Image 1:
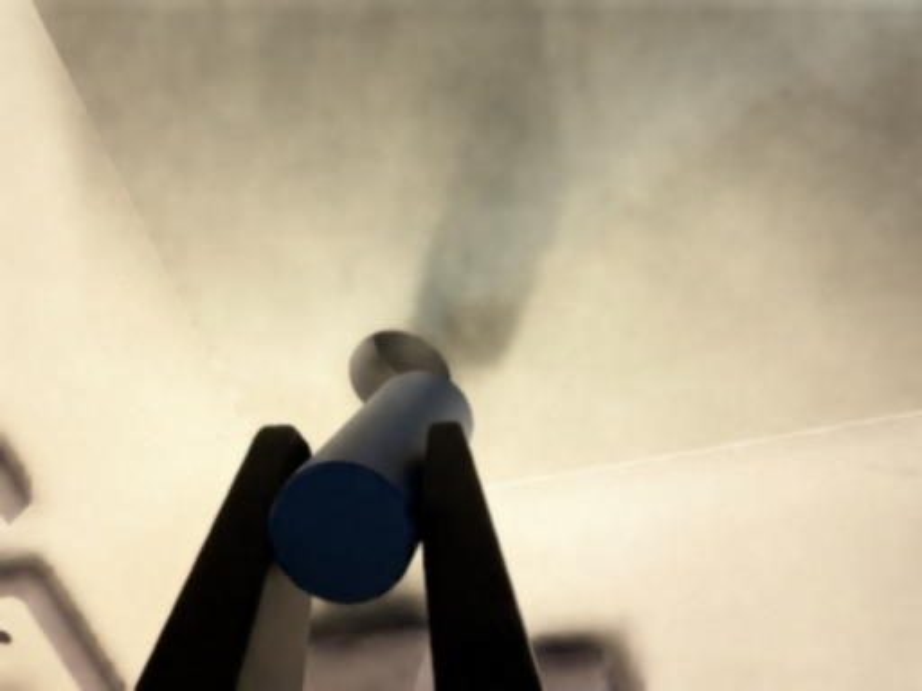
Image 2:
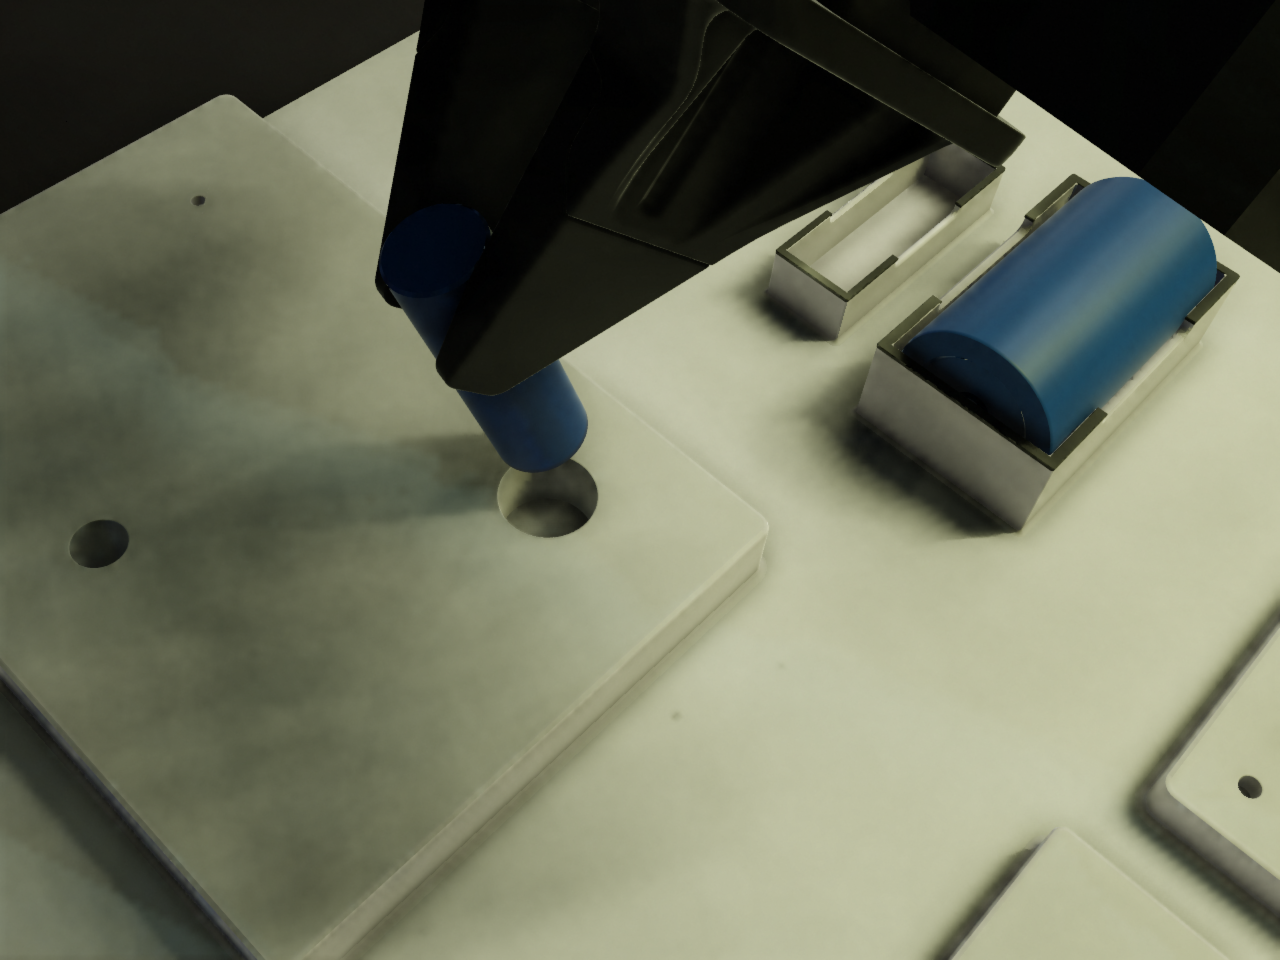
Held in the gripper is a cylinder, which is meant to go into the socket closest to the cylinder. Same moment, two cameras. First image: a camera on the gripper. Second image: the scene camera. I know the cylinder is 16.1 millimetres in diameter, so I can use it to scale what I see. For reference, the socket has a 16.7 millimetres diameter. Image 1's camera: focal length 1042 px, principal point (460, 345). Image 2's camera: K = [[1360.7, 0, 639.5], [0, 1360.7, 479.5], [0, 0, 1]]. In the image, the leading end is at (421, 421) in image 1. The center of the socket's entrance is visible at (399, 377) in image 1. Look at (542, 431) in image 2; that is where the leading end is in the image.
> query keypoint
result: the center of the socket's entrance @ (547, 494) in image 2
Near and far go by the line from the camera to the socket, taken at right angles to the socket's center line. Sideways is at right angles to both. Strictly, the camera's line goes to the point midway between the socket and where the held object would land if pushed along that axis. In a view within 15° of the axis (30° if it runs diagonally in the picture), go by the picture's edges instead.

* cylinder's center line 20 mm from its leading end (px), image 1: (395, 458)
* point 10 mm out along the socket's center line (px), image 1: (382, 409)
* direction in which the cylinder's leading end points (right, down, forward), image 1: [0.14, -0.17, 0.97]
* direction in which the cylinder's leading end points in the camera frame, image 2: [0.24, 0.48, 0.84]
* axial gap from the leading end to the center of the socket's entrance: 10 mm
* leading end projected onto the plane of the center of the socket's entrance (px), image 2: (541, 465)
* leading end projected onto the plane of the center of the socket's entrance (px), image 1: (435, 390)

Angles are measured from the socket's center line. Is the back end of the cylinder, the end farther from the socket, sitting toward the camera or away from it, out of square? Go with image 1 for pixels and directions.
Toward the camera

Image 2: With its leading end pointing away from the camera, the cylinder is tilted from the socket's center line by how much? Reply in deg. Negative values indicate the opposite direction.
5

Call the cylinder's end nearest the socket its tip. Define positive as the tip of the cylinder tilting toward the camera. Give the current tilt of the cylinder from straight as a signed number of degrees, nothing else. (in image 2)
-5

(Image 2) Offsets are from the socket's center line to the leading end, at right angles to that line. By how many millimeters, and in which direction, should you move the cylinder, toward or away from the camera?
6 mm toward the camera

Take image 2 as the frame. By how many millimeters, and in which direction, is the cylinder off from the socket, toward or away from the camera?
6 mm away from the camera
